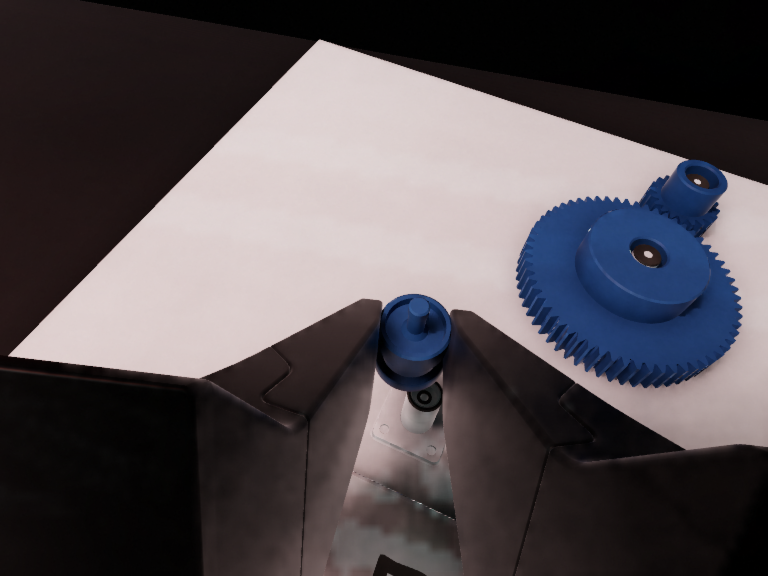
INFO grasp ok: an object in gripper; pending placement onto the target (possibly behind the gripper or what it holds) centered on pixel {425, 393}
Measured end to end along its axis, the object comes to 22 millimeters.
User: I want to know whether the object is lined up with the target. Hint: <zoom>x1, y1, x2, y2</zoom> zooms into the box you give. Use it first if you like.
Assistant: <zoom>320, 250, 500, 430</zoom>
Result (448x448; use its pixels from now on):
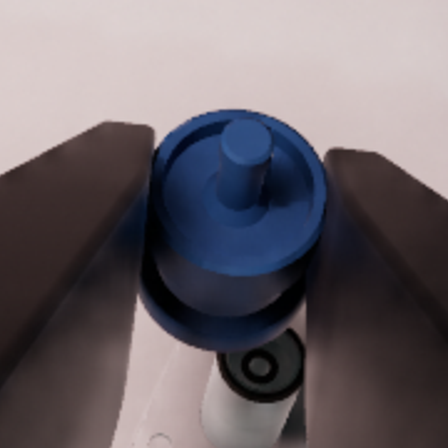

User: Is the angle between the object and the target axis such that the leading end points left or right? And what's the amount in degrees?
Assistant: right, 0.8 degrees

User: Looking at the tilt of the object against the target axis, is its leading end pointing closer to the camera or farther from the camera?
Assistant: farther

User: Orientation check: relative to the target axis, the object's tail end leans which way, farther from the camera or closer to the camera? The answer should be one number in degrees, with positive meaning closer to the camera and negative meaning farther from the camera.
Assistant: +4.2

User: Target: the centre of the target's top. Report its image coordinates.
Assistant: (263, 356)

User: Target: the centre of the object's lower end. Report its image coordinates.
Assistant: (221, 269)

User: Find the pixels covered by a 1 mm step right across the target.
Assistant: 11.1

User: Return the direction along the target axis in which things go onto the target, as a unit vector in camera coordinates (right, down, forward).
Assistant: [-0.08, 0.56, 0.82]

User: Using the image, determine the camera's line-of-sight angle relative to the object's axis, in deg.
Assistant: 23.6 degrees

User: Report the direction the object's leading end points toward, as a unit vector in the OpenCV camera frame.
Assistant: [-0.04, 0.51, 0.86]

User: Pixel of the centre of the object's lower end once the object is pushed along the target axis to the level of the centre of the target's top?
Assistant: (201, 345)

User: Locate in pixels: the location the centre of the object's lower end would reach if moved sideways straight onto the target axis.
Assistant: (290, 282)
